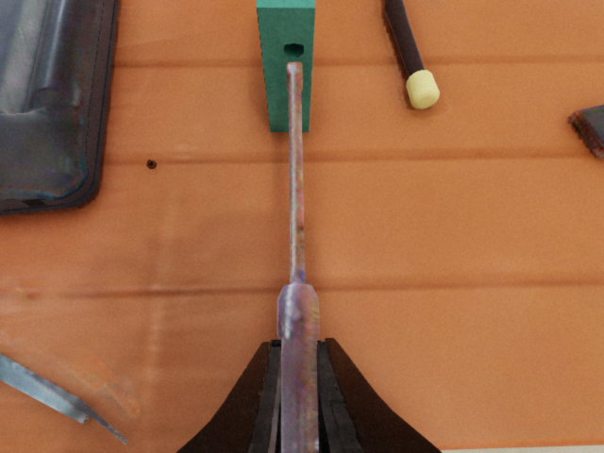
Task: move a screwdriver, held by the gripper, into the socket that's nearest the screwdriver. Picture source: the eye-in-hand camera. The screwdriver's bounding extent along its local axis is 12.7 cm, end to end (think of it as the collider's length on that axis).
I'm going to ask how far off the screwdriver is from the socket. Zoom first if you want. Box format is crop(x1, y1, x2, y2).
crop(250, 10, 390, 150)
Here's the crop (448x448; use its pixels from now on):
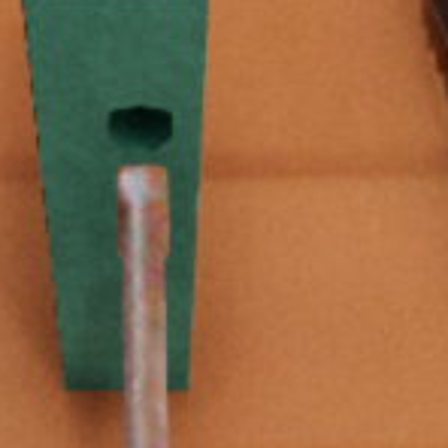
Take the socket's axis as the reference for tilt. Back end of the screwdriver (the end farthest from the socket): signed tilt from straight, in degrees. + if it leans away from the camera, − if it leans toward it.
8°
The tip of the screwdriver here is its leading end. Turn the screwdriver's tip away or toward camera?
away
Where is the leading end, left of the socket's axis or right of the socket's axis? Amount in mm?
right, 0.2 mm
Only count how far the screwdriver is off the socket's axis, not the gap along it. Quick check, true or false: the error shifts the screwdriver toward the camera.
True
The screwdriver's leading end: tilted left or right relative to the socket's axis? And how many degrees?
left, 1°
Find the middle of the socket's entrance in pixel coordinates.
(140, 130)
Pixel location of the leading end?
(142, 171)
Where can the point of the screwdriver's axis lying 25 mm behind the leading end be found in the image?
(145, 388)
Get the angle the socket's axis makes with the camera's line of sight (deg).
40°
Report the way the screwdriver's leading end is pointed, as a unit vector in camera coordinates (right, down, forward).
[-0.02, -0.97, 0.24]
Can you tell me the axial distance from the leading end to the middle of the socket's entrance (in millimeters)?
7.6 mm
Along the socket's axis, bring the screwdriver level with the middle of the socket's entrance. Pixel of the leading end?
(142, 118)
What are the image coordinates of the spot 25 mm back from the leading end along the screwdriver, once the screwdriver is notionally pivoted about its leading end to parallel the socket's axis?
(142, 366)
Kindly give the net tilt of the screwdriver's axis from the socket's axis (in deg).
8°
